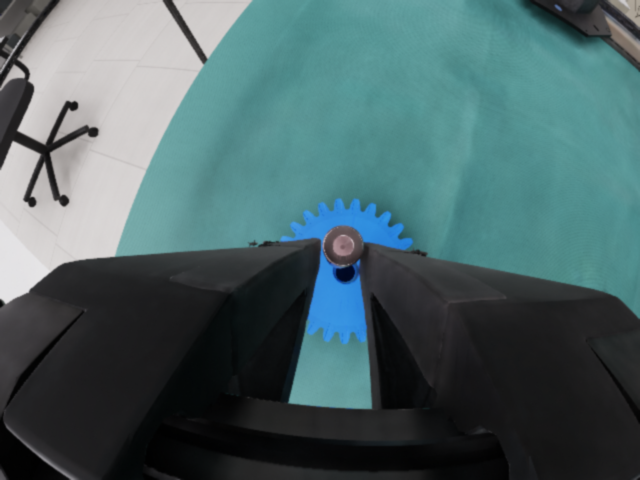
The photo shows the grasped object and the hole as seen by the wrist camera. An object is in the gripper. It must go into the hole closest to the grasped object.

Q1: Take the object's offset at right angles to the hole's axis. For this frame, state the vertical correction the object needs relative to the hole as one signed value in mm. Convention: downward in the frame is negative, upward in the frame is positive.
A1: -6.4 mm

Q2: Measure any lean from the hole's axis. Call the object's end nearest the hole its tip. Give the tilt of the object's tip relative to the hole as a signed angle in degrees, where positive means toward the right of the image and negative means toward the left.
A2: -2°

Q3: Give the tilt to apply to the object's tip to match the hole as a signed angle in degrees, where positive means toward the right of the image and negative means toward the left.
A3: +2°

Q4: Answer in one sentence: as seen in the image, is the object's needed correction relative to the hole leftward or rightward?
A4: Its needed correction is rightward.
